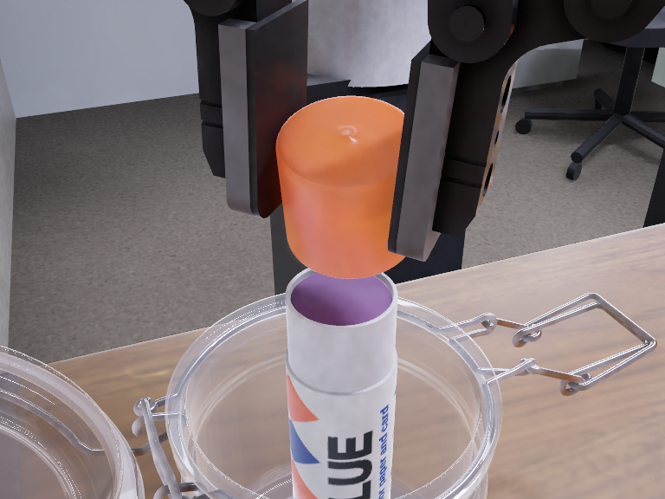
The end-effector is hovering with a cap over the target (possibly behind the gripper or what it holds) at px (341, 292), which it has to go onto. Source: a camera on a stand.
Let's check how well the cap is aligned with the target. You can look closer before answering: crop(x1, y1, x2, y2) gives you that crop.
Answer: crop(150, 0, 500, 350)
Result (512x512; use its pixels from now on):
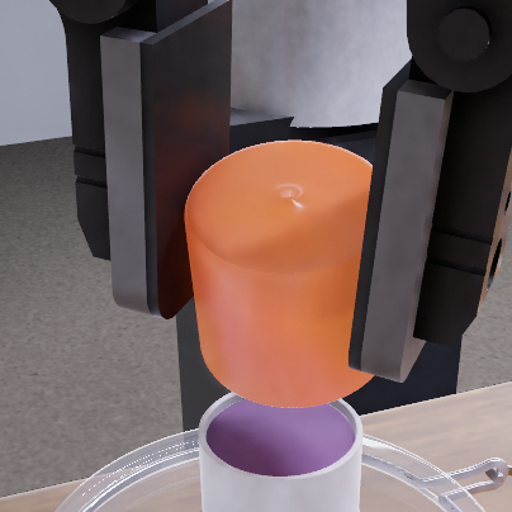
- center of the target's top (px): [280, 427]
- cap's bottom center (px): [295, 335]
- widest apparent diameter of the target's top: 164 px
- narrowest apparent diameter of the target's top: 98 px
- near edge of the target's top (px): [280, 480]
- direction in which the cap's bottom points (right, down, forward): [0.05, 0.66, 0.75]
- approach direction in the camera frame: [0.01, 0.84, 0.55]
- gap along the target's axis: 0.0166 m
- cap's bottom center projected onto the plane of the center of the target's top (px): [294, 428]
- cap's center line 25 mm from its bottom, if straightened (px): [296, 171]
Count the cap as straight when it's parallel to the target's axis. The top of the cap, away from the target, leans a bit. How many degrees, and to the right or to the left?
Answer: 2° to the left
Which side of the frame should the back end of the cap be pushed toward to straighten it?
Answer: Right
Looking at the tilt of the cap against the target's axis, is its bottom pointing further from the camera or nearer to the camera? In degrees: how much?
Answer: further, 15 deg
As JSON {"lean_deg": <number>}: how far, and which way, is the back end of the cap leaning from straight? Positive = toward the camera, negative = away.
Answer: {"lean_deg": 15}
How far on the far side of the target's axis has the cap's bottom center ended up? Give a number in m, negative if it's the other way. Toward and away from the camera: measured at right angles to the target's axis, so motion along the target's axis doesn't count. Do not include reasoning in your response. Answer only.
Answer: -0.0002
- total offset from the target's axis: 0.0021 m
